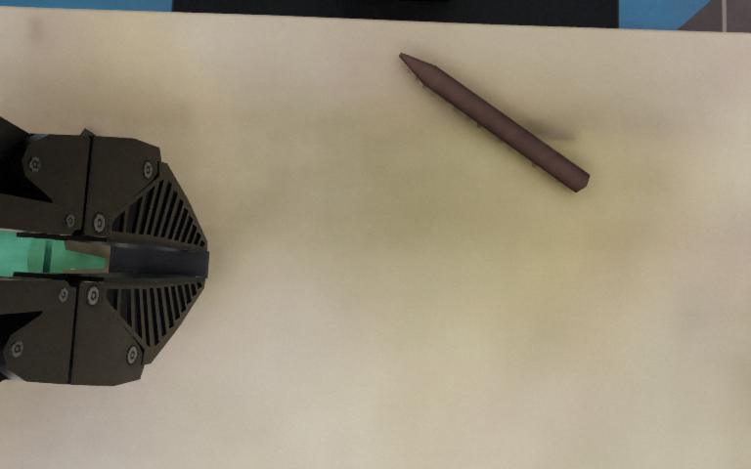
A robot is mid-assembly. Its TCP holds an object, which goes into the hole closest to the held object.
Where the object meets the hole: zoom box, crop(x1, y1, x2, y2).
crop(0, 130, 220, 350)
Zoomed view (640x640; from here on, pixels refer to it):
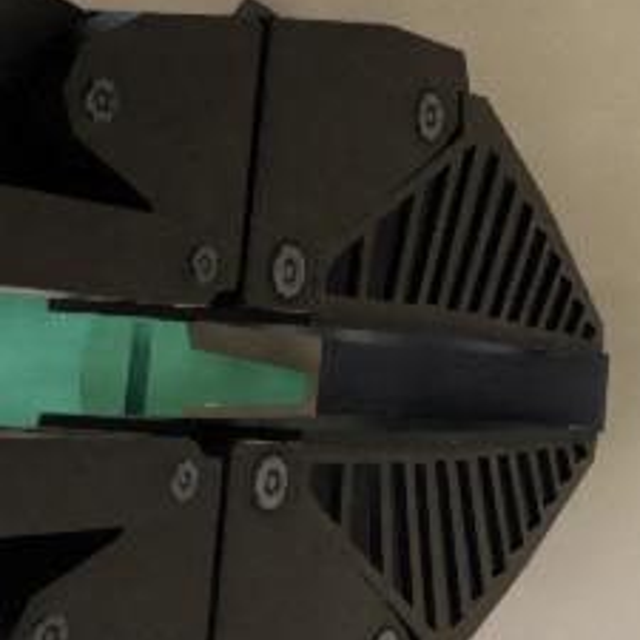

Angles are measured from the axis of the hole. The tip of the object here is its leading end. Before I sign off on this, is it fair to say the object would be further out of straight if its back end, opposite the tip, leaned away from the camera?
No

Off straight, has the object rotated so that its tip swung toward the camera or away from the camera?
Away from the camera

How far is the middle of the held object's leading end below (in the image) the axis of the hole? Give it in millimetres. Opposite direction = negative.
-0.7

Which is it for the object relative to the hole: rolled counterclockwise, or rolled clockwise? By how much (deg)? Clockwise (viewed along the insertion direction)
Counterclockwise, 2°
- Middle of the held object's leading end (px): (321, 376)
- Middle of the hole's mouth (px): (138, 372)
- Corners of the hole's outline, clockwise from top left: (133, 321), (153, 324), (142, 422), (122, 421)
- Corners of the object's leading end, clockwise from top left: (321, 337), (327, 338), (321, 415), (314, 415)
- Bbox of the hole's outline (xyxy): [122, 321, 153, 422]
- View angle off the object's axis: 59°
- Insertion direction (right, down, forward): [-1.00, -0.05, 0.01]
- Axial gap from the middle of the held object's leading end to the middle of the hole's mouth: 23.7 mm
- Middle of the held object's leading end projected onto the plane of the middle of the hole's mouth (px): (136, 367)
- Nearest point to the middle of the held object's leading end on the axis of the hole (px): (322, 381)
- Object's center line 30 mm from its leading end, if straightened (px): (554, 388)
